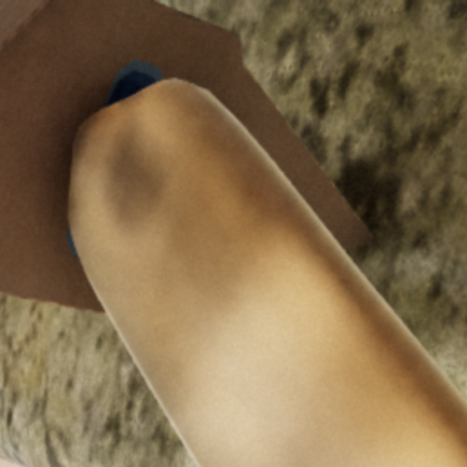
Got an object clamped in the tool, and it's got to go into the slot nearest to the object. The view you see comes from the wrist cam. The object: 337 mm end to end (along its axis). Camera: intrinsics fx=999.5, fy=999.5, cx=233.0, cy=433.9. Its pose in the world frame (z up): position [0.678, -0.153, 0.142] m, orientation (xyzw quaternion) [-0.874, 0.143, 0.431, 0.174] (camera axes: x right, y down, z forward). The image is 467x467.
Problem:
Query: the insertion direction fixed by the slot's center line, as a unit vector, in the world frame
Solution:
[-0.62, 0.79, 0.00]
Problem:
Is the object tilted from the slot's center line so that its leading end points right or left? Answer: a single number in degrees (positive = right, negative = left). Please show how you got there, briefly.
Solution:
Leading end at [99, 146]
50 mm back along its center line: [184, 269]
If it were straight, that would be at [226, 235]
The difference has a component of 41.2 px left
At about 6.91 px/mm, that's 41.2 / 6.91 = 6.0 mm
Its rear end leans asin(6.0 / 50) = 7° that way, so its leading end points right
Answer: +7
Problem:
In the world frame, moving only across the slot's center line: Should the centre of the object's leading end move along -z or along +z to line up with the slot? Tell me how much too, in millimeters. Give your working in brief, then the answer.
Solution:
Move right ≈ 3.0 mm, along [0.35, 0.28, -0.89]
Move down in the image ≈ 3.8 mm, along [-0.70, -0.55, -0.45]
z: 3.0 × -0.89 + 3.8 × -0.45 = -4.4 mm
Answer: 4.4 mm -z
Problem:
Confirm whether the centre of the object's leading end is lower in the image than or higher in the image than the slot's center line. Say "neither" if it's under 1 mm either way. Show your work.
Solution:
Leading end at [99, 146], slot at [114, 164]
Gap along the axis ≈ 1.3 mm
Pushed straight in, it lands at [96, 144]
Its miss has a component of 22.0 px up in the image
Scale that way ≈ 5.76 px/mm
Offset = 22.0 / 5.76 = 3.8 mm
Answer: higher
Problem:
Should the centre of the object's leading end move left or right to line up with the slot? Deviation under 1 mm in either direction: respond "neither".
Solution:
right
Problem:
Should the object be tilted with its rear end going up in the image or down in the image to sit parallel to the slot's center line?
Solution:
up
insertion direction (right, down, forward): [-0.44, -0.46, 0.77]
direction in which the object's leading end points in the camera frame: [-0.33, -0.55, 0.77]
